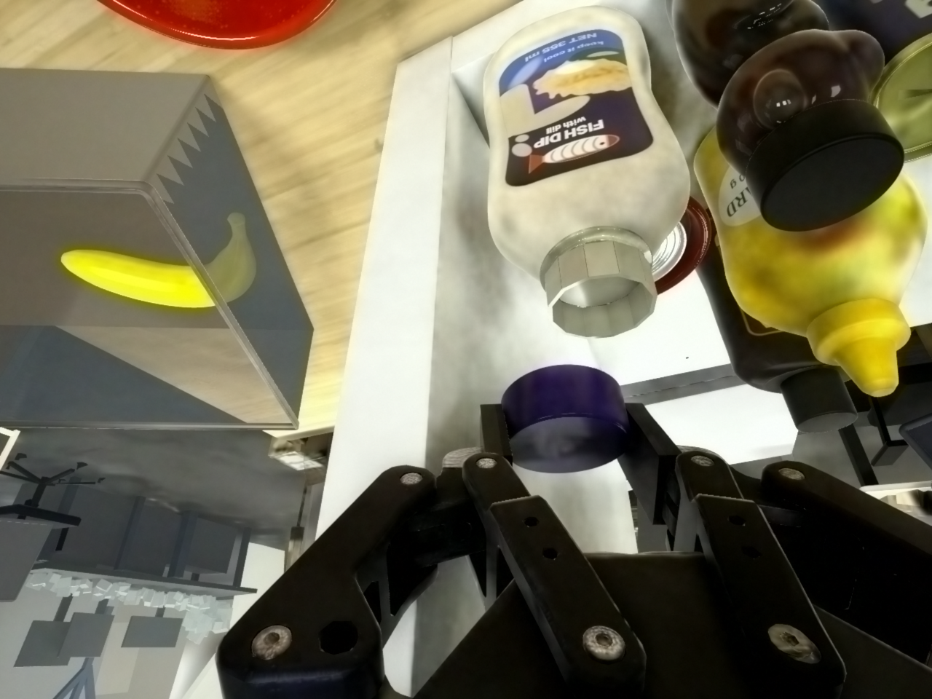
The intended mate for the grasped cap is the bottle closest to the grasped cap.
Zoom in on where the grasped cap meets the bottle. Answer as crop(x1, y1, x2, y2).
crop(360, 190, 730, 560)
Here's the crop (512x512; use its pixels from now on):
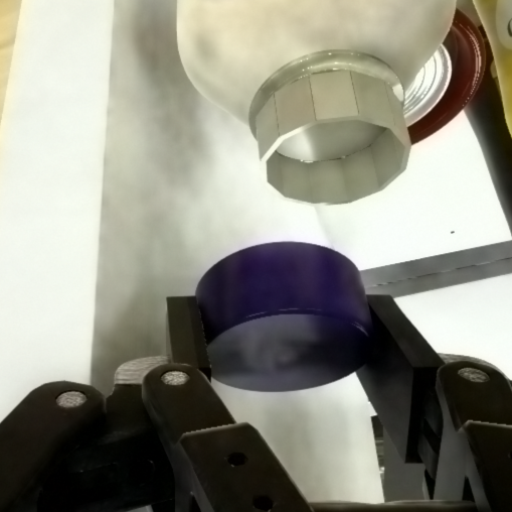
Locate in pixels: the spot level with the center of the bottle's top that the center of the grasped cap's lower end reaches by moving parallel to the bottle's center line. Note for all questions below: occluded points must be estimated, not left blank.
(266, 200)
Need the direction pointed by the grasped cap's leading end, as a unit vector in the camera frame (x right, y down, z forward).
[-0.01, -0.79, 0.61]
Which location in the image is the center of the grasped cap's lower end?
(275, 290)
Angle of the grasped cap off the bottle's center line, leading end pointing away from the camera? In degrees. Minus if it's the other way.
+5
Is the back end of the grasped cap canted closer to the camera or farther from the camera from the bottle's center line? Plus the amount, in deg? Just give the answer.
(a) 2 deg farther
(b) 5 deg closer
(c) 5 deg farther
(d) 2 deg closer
b
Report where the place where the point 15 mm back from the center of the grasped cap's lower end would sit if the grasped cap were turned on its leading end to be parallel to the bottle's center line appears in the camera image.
(281, 348)
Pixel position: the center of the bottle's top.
(333, 165)
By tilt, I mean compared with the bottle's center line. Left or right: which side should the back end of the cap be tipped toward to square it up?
Left
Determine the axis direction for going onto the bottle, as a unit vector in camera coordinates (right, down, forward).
[0.01, -0.84, 0.54]
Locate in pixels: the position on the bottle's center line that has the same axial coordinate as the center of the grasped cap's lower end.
(350, 260)
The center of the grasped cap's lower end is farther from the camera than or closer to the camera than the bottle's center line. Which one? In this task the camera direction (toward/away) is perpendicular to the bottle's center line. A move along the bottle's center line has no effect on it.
farther
